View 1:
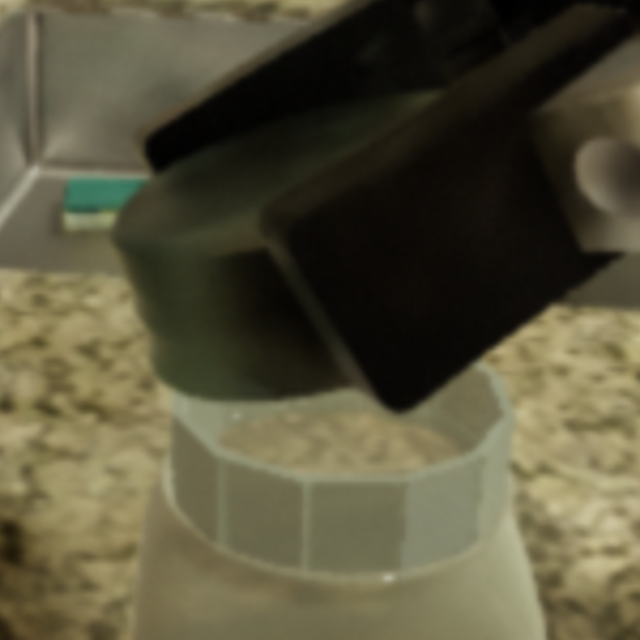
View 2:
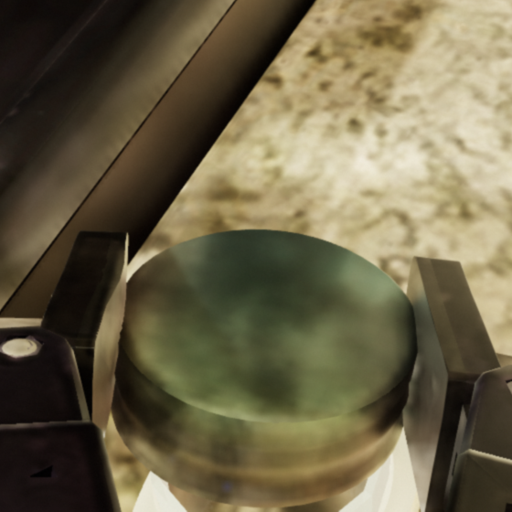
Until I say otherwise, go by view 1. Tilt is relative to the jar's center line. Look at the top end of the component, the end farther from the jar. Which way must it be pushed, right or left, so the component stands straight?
Right
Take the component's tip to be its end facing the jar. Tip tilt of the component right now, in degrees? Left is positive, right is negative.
-19°
